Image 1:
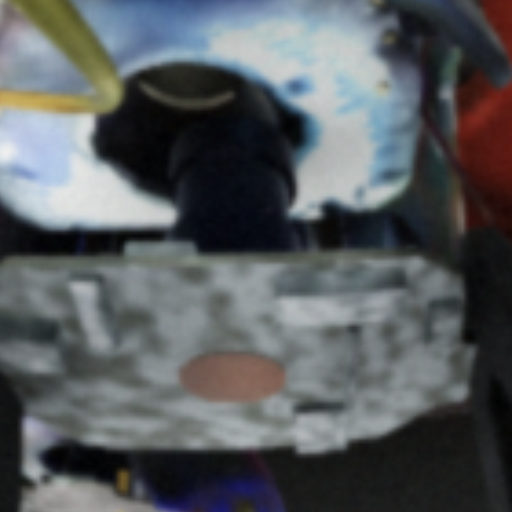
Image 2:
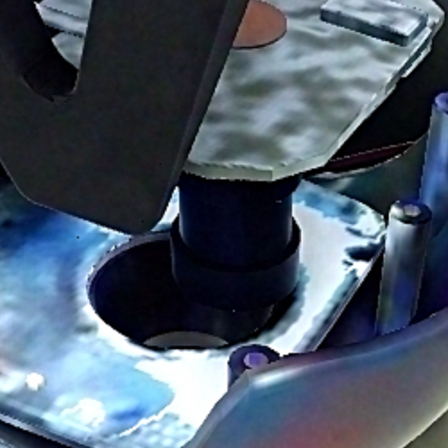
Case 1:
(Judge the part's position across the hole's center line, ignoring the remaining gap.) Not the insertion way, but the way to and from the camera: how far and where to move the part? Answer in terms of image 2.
2.6 mm closer to the camera
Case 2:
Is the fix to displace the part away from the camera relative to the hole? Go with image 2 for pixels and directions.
No
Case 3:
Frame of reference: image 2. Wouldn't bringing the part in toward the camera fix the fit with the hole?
Yes
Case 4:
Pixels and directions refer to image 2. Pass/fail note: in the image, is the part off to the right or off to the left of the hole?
Off to the right
